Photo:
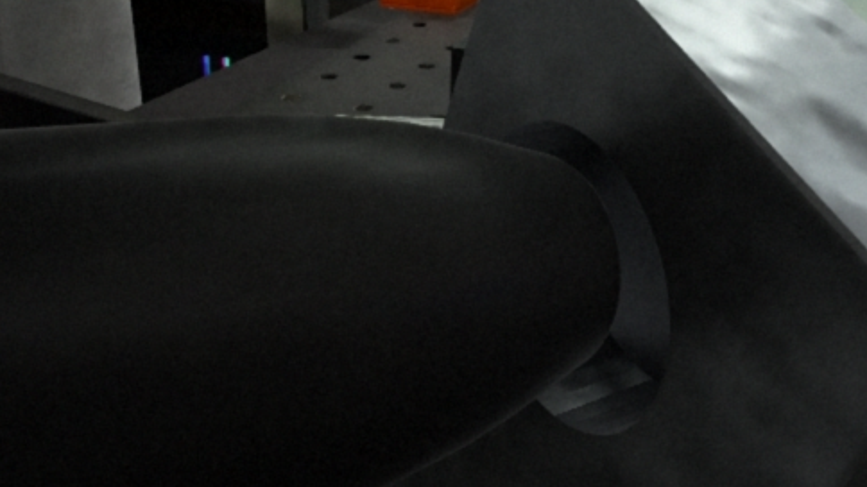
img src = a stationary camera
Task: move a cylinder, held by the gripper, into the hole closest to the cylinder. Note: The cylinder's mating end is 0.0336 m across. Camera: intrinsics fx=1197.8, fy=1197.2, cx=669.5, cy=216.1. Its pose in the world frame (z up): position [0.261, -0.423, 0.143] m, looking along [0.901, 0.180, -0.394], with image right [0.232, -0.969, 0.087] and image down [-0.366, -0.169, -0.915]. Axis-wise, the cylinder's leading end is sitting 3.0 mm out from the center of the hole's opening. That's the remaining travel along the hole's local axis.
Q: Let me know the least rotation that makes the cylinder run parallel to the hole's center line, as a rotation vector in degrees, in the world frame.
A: [-4, -5, -4]
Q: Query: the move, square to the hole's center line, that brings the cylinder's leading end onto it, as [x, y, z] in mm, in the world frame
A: [1.3, 1.8, -4.4]
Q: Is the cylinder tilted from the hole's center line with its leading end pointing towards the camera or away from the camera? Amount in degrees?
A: 7° away
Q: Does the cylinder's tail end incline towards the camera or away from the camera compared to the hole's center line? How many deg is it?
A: 7° towards
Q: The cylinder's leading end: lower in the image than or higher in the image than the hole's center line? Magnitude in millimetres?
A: 2.5 mm higher
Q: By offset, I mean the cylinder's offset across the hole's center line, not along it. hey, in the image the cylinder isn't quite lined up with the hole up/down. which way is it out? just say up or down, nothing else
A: up
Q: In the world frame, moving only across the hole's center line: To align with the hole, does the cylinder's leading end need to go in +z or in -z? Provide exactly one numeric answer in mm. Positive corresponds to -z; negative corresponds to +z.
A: 4.4
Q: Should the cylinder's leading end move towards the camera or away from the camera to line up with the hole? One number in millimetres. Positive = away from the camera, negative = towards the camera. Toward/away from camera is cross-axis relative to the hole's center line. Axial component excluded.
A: 4.2
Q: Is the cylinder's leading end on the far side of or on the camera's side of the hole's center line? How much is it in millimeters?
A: 4.2 mm to the camera's side
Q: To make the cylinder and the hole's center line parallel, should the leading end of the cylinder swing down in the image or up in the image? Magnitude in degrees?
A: 3° up
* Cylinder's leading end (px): x=555, y=259
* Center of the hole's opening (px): x=563, y=279
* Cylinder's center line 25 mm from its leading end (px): x=370, y=295
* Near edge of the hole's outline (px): x=660, y=253
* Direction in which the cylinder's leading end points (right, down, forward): [0.69, -0.12, 0.71]
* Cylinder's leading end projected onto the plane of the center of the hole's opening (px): x=576, y=254
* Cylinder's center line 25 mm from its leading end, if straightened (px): x=361, y=313
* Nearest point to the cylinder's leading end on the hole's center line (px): x=543, y=285
